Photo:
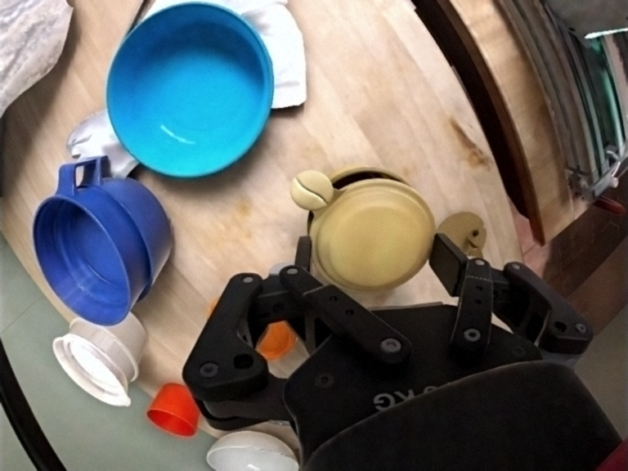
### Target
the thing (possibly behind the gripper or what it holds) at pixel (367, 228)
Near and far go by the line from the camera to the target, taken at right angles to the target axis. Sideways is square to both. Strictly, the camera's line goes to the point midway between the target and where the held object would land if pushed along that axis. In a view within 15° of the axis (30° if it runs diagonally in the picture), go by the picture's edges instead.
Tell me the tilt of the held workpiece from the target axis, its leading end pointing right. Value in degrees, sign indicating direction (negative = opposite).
3
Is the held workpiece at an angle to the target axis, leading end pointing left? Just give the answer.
no
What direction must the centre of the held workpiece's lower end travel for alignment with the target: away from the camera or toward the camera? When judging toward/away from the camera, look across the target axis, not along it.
toward
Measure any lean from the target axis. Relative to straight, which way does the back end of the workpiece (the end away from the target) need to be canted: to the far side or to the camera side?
Camera side
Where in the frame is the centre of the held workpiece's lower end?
(373, 241)
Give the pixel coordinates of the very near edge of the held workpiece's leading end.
(345, 185)
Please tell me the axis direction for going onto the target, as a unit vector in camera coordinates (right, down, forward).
[-0.01, -0.39, 0.92]
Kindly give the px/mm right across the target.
1.7
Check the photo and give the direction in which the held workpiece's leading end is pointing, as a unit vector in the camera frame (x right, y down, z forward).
[0.01, -0.48, 0.88]
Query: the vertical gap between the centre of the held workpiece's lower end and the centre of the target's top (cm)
0.57 cm
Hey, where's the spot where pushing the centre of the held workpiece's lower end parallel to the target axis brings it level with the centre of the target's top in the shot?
(371, 237)
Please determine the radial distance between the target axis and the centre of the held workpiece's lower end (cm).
0.65 cm
